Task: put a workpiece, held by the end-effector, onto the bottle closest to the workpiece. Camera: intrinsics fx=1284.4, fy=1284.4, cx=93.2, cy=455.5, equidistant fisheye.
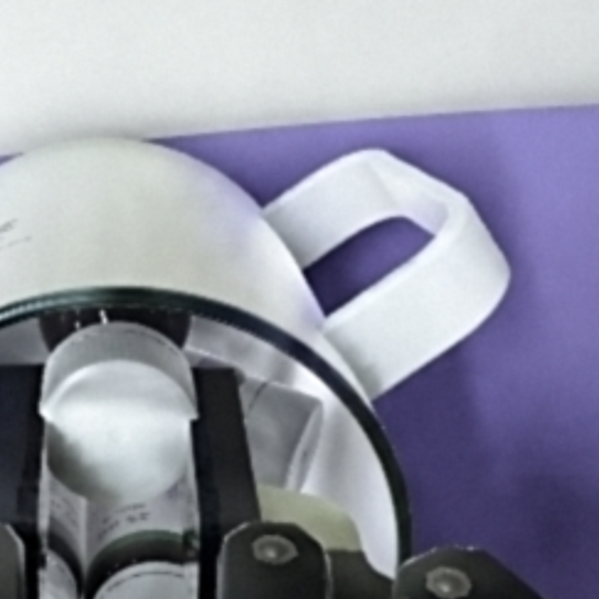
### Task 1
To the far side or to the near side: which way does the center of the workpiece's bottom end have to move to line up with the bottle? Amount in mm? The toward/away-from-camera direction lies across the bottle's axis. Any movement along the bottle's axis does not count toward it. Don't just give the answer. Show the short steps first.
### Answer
Leading end at [117, 394], bottle at [117, 335]
Gap along the axis ≈ 10.8 mm
Pushed straight on, it lands at [115, 365]
Its miss has a component of 29.2 px to the far side
Scale that way ≈ 6.42 px/mm
Offset = 29.2 / 6.42 = 4.5 mm
Answer: 4.5 mm to the near side
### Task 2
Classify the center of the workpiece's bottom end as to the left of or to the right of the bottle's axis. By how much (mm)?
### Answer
0.6 mm left
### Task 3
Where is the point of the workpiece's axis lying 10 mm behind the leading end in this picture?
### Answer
[118, 424]
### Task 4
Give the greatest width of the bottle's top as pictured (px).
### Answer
112
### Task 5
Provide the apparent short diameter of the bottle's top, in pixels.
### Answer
103
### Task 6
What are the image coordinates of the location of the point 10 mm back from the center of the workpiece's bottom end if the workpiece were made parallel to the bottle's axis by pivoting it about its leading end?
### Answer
[119, 423]
